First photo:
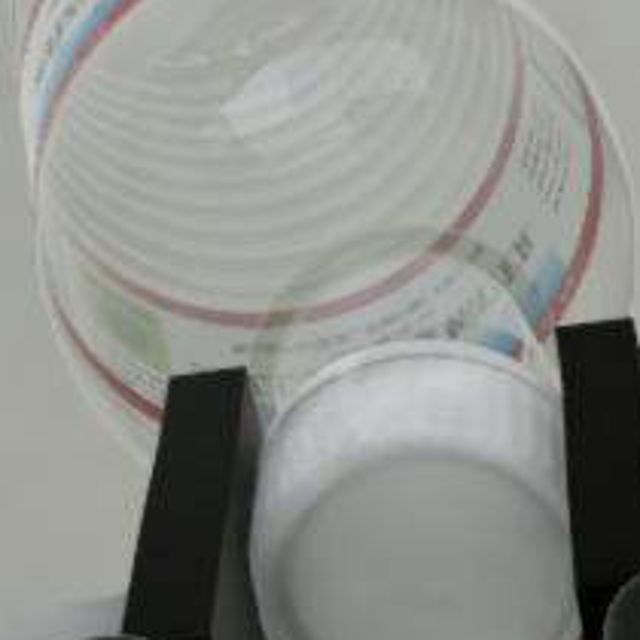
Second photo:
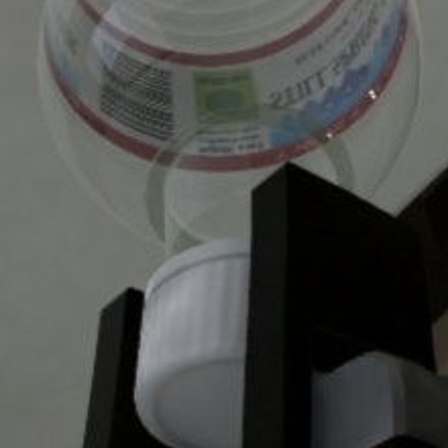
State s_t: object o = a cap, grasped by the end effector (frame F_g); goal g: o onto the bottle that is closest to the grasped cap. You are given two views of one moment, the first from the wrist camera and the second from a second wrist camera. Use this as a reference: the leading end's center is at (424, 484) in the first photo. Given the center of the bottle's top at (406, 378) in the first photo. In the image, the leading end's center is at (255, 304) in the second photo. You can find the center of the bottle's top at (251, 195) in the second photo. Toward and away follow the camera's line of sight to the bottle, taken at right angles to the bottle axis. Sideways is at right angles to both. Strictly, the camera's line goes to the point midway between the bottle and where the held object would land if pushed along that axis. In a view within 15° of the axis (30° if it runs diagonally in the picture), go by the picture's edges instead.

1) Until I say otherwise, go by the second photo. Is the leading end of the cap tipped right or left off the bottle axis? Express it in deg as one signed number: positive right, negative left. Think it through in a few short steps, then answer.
Leading end at (255, 304)
10 mm back along its center line: (252, 377)
If it were straight, that would be at (263, 368)
The difference has a component of 12.6 px left
At about 8.42 px/mm, that's 12.6 / 8.42 = 1.5 mm
Its tail end leans asin(1.5 / 10) = 9° that way, so its leading end points right
Final answer: 9
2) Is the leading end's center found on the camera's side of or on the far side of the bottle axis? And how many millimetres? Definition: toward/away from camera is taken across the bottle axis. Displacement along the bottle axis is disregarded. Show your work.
The second photo: leading end at (255, 304), bottle at (251, 195)
The first photo: leading end at (424, 484), bottle at (406, 378)
Let g be the gap along the axis, d the offset away from the second photo's camera, and s the offset to the right in the second photo
s ≈ -1.4 mm
In the second photo it looks 13.5 mm out along the axis: 0.66 g + 0.75 d = 13.5
In the first photo it looks -2.3 mm across the axis (right is positive): -0.87 d + 0.5 s = -2.3
Solving: g = 18.4 mm, d = 1.8 mm
Final answer: Far side, 1.8 mm
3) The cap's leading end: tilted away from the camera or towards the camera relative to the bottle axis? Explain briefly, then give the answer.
If it were straight, the cap would be seen about 47° from end-on
It's seen about 57° from end-on
Its tail end leans 57 - 47 = 10° away from the camera, so its leading end points towards the camera
Final answer: Towards
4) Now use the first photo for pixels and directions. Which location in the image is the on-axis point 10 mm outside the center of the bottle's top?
(429, 429)
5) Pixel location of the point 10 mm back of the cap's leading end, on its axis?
(423, 551)
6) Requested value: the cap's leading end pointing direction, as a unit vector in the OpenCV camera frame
[-0.02, -0.38, 0.92]
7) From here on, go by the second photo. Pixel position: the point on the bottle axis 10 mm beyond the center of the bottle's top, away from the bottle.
(258, 245)
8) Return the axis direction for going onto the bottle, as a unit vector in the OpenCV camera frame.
[-0.13, -0.50, 0.86]
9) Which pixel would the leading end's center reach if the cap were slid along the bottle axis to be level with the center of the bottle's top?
(243, 206)
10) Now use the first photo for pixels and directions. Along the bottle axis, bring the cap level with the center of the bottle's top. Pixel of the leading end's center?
(382, 386)
